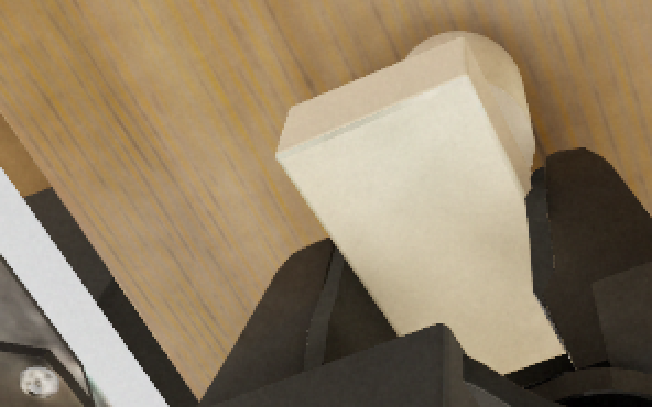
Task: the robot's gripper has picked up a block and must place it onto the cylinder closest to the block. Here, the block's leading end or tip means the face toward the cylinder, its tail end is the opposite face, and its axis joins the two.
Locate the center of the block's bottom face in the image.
(457, 217)
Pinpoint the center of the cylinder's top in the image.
(461, 149)
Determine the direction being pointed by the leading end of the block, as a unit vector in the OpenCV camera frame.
[-0.05, -0.52, 0.85]
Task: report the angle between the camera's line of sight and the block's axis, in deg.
36 deg
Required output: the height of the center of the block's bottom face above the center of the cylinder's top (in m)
0.024 m
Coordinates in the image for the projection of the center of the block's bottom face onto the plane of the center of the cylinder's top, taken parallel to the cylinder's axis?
(457, 156)
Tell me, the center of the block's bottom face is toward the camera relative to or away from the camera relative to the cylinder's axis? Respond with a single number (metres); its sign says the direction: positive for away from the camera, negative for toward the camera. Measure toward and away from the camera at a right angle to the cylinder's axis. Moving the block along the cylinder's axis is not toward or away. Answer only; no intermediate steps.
+0.002
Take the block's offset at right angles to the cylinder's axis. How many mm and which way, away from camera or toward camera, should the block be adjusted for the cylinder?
2 mm toward the camera.
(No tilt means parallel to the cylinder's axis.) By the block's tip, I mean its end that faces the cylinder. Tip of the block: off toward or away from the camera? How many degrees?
Toward, 5°
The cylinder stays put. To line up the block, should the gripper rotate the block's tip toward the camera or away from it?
Rotate the tip 5° away from the camera.
